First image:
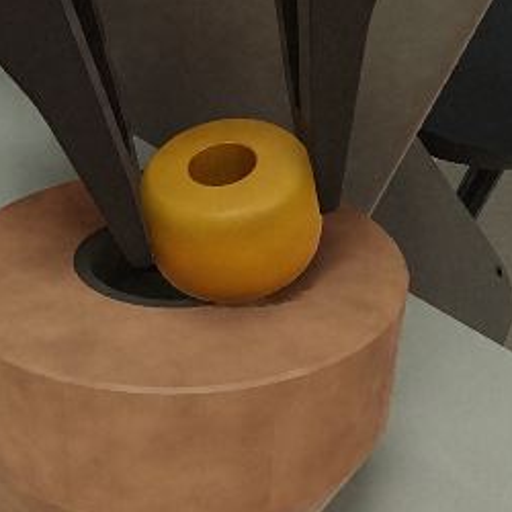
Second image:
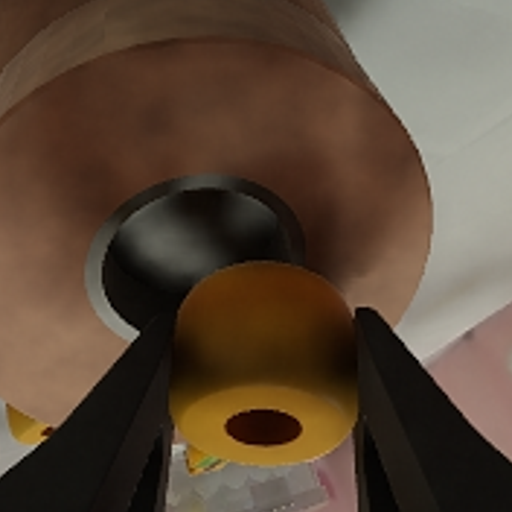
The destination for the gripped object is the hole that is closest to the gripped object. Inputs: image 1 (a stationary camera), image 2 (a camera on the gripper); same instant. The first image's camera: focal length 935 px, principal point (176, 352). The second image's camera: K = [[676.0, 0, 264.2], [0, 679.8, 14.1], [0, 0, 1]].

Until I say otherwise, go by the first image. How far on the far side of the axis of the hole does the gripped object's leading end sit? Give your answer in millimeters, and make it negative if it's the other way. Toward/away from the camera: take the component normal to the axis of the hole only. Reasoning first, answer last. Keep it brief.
The first image: leading end at (238, 252), hole at (175, 256)
The second image: leading end at (265, 305), hole at (198, 268)
Let g be the gap along the axis, d the offset away from the first image's camera, and s the offset to the right in the first image
s ≈ 10.8 mm
In the first image it looks 0.4 mm out along the axis: 0.89 g + 0.46 d - 0.02 s = 0.4
In the second image it looks 7.3 mm out along the axis: 0.67 g - 0.74 d + 0.12 s = 7.3
Solving: g = 3.3 mm, d = -5.1 mm
Answer: -5.1

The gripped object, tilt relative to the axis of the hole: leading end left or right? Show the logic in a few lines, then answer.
Leading end at (238, 252)
10 mm back along its center line: (229, 206)
If it were straight, that would be at (240, 197)
The difference has a component of 10.8 px left
At about 6.28 px/mm, that's 10.8 / 6.28 = 1.7 mm
Its tail end leans asin(1.7 / 10) = 10° that way, so its leading end points right
Answer: Right

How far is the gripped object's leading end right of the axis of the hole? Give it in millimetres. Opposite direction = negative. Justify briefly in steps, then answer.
Leading end at (238, 252), hole at (175, 256)
Gap along the axis ≈ 3.4 mm
Pushed straight in, it lands at (238, 270)
Its miss has a component of 63.3 px right
Scale that way ≈ 5.86 px/mm
Offset = 63.3 / 5.86 = 10.8 mm
Answer: 10.8

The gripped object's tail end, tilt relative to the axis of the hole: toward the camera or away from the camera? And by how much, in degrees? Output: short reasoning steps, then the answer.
If it were straight, the gripped object would be seen about 63° from end-on
It's seen about 48° from end-on
Its tail end leans 63 - 48 = 15° toward the camera, so its leading end points away from the camera
Answer: Toward, 15°
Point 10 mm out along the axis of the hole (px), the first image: (174, 202)
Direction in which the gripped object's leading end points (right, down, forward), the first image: [0.19, 0.66, 0.73]
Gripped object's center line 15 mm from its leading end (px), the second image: (263, 402)
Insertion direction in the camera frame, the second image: [-0.18, -0.36, 0.92]
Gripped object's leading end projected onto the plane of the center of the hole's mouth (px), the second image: (262, 290)
